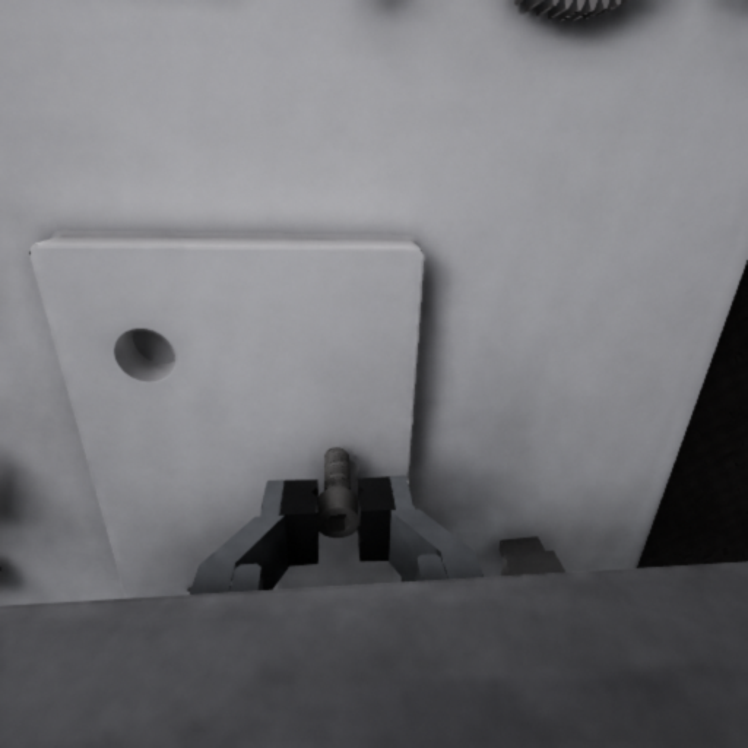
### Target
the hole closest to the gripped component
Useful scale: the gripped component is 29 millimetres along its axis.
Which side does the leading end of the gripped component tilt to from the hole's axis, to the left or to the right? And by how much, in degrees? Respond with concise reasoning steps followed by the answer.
Leading end at x=336, y=456
20 mm back along its center line: x=337, y=500
If it were straight, that would be at x=338, y=495
The difference has a component of 0.8 px to the left
At about 3.4 px/mm, that's 0.8 / 3.4 = 0.2 mm
Its tail end leans asin(0.2 / 20) = 1° that way, so its leading end points to the right
Final answer: right, 1 degree

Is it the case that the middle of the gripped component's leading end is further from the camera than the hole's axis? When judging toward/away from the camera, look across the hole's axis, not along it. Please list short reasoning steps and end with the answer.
Leading end at x=336, y=456, hole at x=345, y=471
Gap along the axis ≈ 1.8 mm
Pushed straight in, it lands at x=336, y=452
Its miss has a component of 18.8 px nearer to the camera
Scale that way ≈ 2.43 px/mm
Offset = 18.8 / 2.43 = 7.7 mm
Final answer: no

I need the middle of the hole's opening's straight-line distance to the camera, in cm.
16.5 cm

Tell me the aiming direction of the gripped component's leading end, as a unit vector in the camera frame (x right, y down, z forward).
[-0.08, -0.52, 0.85]

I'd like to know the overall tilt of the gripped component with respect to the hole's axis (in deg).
6 degrees
